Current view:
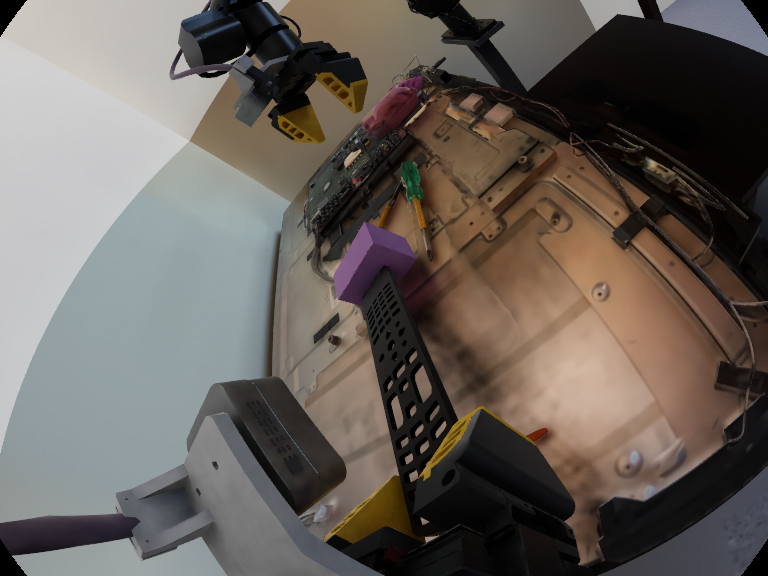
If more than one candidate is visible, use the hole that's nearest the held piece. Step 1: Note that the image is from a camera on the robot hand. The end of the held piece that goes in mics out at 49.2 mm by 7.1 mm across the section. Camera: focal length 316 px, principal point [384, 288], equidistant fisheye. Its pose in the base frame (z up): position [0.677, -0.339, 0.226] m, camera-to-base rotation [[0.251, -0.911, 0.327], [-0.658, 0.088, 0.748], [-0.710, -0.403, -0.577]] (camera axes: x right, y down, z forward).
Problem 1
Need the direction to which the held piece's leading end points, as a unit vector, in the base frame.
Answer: [0.65, 0.73, -0.22]

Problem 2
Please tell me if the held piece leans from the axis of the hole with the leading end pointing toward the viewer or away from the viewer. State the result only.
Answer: Away

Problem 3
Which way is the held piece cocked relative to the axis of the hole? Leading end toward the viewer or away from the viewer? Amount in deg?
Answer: Away, 14 deg

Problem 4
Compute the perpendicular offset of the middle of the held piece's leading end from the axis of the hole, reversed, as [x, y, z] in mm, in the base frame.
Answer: [-0.5, 0.6, -1.3]

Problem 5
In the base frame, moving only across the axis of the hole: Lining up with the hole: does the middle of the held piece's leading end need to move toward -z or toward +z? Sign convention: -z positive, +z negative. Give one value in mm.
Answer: 1

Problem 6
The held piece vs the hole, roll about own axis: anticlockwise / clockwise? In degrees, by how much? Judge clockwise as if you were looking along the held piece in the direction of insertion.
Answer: Clockwise, 5 deg

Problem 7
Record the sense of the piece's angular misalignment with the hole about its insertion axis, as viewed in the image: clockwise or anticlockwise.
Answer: clockwise

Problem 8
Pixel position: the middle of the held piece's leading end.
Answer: [375, 283]

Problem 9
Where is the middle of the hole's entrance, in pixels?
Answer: [375, 283]

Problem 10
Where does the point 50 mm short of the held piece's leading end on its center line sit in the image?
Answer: [382, 306]

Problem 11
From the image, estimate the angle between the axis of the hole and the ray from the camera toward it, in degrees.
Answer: 41 deg

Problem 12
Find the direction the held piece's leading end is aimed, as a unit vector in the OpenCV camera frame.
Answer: [-0.16, -0.44, 0.88]

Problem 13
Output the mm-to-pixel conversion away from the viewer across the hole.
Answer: 0.7

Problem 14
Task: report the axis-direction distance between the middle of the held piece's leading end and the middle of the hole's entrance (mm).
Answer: 2 mm

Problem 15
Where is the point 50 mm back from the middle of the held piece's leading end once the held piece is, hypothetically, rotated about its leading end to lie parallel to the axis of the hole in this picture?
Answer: [386, 315]

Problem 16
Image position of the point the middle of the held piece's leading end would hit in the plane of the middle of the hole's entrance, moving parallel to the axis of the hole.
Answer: [374, 282]
